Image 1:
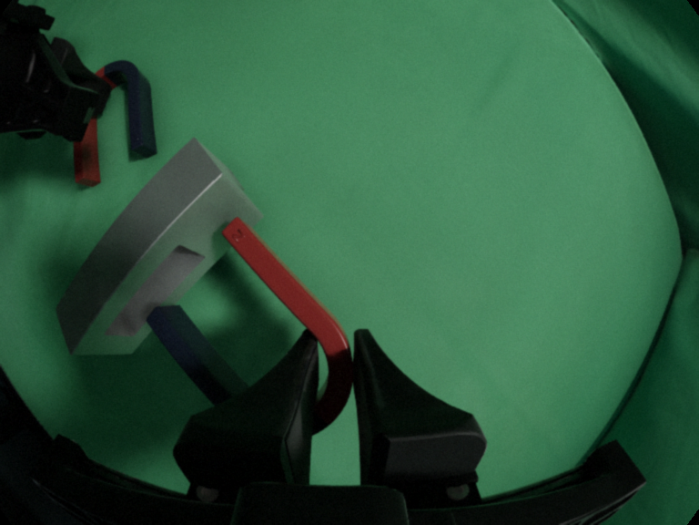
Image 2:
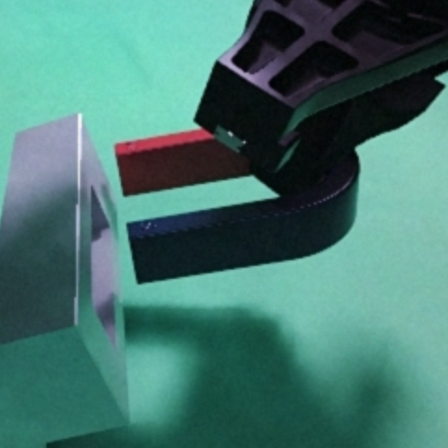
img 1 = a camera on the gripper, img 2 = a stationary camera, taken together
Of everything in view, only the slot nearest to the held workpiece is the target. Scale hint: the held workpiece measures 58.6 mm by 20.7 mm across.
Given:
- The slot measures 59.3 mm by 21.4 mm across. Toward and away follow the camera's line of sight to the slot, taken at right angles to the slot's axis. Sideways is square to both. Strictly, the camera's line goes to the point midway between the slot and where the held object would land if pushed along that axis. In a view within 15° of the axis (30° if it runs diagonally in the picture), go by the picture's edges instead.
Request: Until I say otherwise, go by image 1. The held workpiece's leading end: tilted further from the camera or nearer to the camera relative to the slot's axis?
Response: Nearer

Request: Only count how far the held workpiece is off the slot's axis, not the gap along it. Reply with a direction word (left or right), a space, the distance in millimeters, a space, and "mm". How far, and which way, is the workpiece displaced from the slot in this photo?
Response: right 23.2 mm

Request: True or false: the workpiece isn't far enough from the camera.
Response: True

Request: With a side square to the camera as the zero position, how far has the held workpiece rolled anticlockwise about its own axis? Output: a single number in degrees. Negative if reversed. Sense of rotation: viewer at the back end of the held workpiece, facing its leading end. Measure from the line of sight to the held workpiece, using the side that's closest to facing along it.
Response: 18

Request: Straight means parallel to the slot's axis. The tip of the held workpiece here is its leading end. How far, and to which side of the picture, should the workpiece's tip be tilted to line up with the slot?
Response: 6° to the right

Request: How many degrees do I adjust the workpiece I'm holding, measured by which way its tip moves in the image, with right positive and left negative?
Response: 6°
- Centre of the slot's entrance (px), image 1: [151, 296]
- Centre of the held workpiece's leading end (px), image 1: [196, 271]
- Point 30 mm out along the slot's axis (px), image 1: [183, 351]
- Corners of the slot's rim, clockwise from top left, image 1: [178, 244], [206, 256], [133, 336], [103, 335]
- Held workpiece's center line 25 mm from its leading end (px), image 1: [233, 316]
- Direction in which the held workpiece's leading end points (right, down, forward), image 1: [-0.70, -0.71, 0.05]
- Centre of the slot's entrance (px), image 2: [102, 260]
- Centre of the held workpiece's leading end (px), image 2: [123, 208]
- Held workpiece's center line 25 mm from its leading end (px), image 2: [193, 197]
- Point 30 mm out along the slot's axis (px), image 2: [192, 235]
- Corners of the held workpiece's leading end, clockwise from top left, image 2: [113, 142], [121, 185], [134, 286], [125, 239]
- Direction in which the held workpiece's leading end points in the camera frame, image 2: [-0.98, 0.17, 0.07]
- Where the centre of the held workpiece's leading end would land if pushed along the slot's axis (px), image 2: [102, 215]
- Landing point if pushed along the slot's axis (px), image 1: [188, 258]

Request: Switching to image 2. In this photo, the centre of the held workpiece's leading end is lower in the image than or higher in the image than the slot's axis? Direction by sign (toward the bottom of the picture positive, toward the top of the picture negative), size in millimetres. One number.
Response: -14.8

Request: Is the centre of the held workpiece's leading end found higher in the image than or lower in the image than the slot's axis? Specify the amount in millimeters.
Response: 14.8 mm higher

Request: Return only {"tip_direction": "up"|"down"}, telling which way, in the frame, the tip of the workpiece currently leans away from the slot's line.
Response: {"tip_direction": "up"}

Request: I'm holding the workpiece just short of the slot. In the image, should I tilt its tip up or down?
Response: Down
